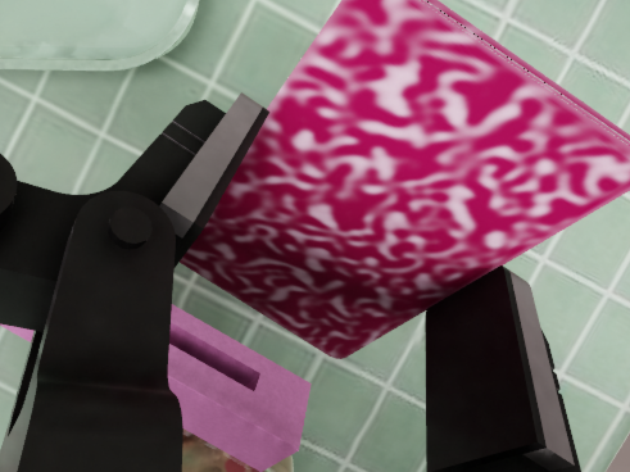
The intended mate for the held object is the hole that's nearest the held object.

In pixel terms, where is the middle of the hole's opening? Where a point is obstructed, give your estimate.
[187, 342]

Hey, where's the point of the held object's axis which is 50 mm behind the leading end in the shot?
[367, 204]

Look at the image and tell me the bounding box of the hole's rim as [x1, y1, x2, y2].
[110, 293, 260, 392]

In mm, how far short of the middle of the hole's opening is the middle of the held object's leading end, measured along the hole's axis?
58.1 mm

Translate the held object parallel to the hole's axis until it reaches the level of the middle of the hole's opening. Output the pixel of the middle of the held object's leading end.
[185, 383]

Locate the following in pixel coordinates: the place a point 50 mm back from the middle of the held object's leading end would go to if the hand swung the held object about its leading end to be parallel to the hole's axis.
[356, 192]

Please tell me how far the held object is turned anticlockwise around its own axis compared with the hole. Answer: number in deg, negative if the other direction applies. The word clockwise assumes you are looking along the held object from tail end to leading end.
-0.2

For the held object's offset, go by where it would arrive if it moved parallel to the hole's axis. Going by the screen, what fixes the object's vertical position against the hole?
Bring it higher

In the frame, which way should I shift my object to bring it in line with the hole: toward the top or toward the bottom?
top

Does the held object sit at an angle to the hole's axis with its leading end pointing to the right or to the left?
Left

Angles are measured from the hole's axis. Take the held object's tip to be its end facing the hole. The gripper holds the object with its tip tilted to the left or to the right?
The tip is tilted to the left.

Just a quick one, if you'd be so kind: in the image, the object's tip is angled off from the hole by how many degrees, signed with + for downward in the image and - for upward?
-2.8°

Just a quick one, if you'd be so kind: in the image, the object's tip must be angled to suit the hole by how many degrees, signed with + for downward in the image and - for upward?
+2.8°
